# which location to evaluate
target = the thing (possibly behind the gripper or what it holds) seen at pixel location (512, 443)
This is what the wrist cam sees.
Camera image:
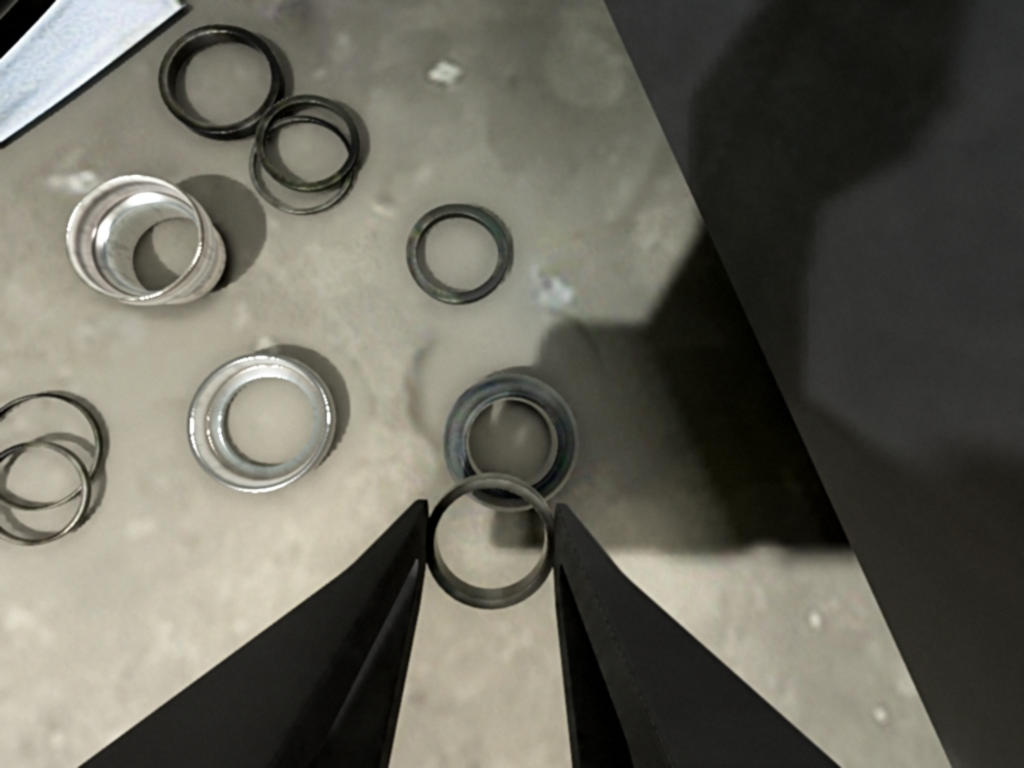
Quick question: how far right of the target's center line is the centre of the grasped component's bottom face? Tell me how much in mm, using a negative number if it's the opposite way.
-7
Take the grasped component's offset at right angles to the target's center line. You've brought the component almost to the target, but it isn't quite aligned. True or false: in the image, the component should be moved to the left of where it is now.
False
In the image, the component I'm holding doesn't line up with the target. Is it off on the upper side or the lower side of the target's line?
lower
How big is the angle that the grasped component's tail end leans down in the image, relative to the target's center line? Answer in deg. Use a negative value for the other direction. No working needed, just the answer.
7
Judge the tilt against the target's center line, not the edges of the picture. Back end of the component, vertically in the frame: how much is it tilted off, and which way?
7°, down
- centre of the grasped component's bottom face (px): (491, 535)
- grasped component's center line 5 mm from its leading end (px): (490, 543)
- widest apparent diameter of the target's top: 114 px
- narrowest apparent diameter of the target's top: 111 px
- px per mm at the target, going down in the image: 3.1
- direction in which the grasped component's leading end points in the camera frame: [-0.02, -0.03, 1.00]
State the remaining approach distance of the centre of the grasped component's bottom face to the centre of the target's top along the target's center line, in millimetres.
Can't tell exactly from nearly end-on: roughly 10 to 24 mm. A look from the side would settle it.
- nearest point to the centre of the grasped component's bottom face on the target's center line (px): (515, 447)
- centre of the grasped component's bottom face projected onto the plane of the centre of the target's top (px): (491, 519)
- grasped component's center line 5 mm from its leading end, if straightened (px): (491, 540)
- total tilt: 7 degrees
